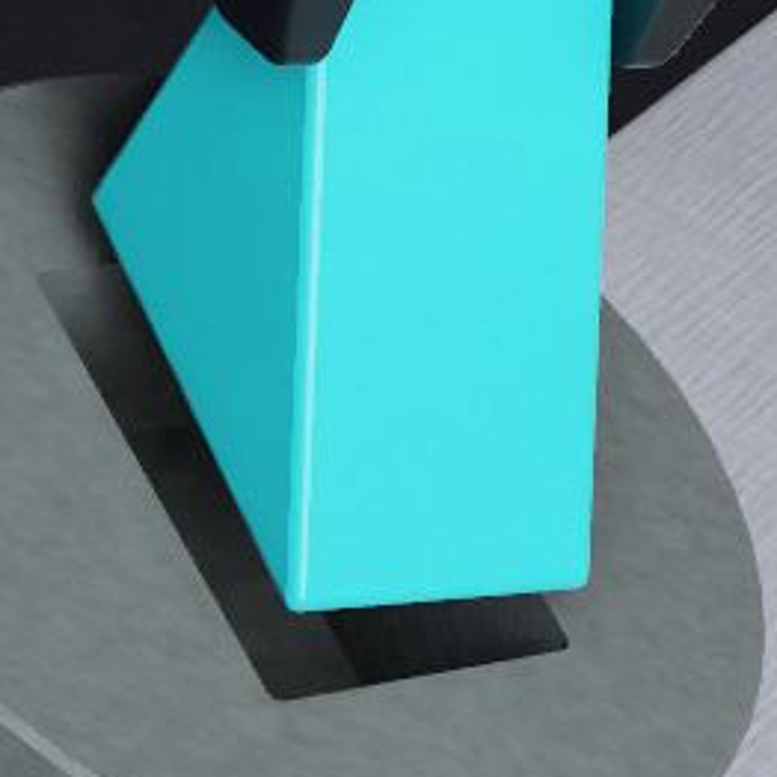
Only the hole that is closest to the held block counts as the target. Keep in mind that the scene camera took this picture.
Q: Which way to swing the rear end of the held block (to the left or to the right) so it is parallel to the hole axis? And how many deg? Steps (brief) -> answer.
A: Leading end at [333, 395]
30 mm back along its center line: [514, 147]
If it were straight, that would be at [505, 143]
The difference has a component of 9.2 px to the right
At about 13.39 px/mm, that's 9.2 / 13.39 = 0.7 mm
Its rear end leans asin(0.7 / 30) = 1° that way, so its leading end points to the left
Answer: 1° left
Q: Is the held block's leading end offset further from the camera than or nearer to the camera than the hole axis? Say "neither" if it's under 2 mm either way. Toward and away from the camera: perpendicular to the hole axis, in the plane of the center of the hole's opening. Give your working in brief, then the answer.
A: Leading end at [333, 395], hole at [303, 461]
Gap along the axis ≈ 3.2 mm
Pushed straight in, it lands at [316, 421]
Its miss has a component of 40.1 px further from the camera
Scale that way ≈ 8.53 px/mm
Offset = 40.1 / 8.53 = 4.7 mm
Answer: Further
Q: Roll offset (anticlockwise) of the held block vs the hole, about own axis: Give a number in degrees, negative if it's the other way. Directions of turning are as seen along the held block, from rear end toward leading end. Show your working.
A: Across its leading end, its midline runs from [234, 194] to [438, 605]
Matched to the hole, that would run from [220, 195] to [452, 604]
So it's rolled about 4° clockwise
Answer: -4
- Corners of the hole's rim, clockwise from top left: [31, 272], [331, 241], [573, 648], [273, 703]
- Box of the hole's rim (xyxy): [31, 241, 573, 703]
